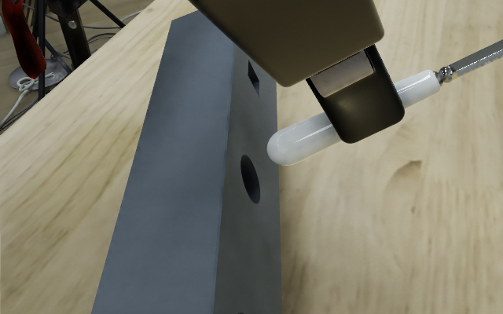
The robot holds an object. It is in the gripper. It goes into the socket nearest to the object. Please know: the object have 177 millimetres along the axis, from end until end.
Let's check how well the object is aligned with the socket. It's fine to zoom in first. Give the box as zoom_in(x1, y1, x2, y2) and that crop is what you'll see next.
zoom_in(180, 80, 350, 250)
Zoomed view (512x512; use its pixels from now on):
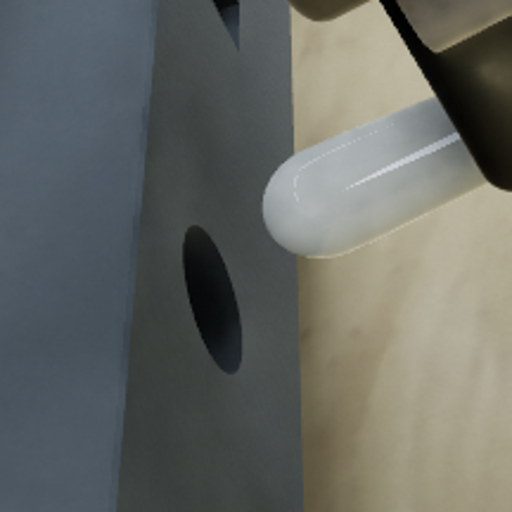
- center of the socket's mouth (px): [213, 299]
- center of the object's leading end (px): [268, 226]
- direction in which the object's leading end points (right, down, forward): [-0.87, 0.40, 0.28]
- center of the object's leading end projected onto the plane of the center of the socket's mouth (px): [198, 247]
